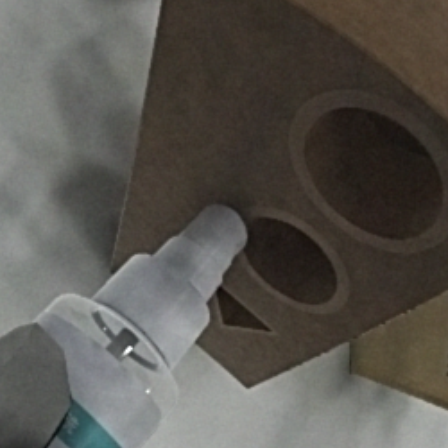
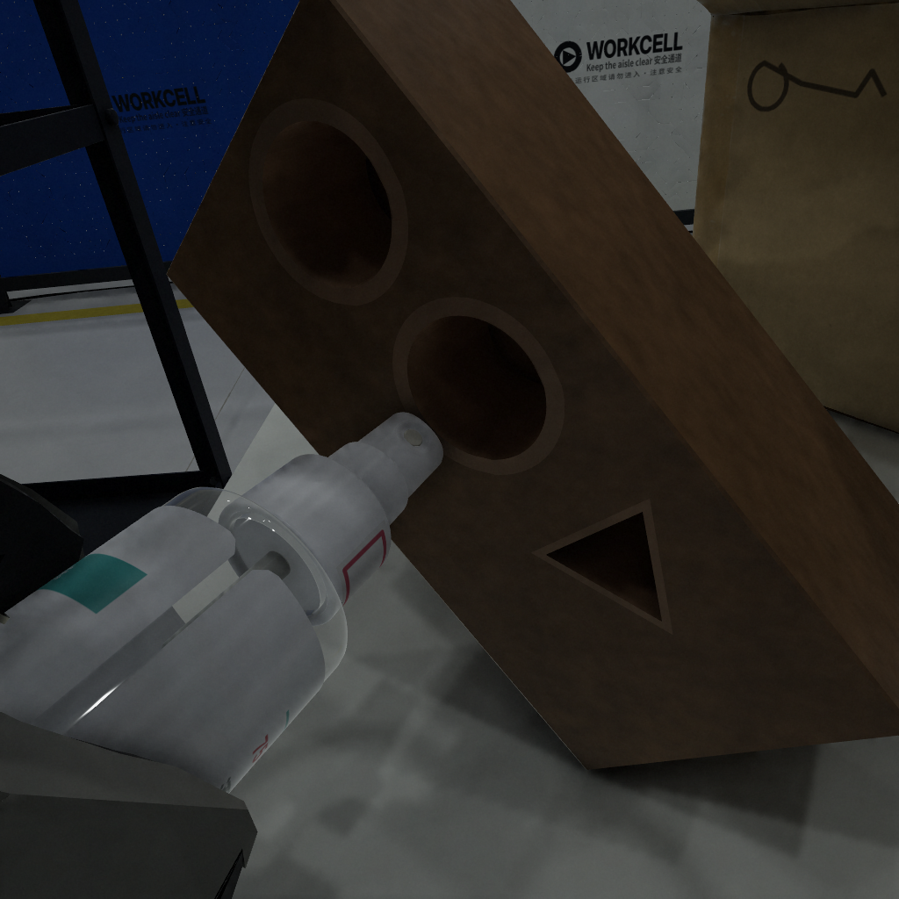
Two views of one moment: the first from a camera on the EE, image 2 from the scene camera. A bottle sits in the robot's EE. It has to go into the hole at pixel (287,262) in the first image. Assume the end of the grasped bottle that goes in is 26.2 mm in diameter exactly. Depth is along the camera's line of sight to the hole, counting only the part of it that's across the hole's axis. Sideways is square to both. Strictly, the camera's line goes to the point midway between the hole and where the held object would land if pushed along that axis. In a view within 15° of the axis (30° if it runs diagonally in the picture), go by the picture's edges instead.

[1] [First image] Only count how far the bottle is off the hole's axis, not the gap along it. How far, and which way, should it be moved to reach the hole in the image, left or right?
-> 19 mm right
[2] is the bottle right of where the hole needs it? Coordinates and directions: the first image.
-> no
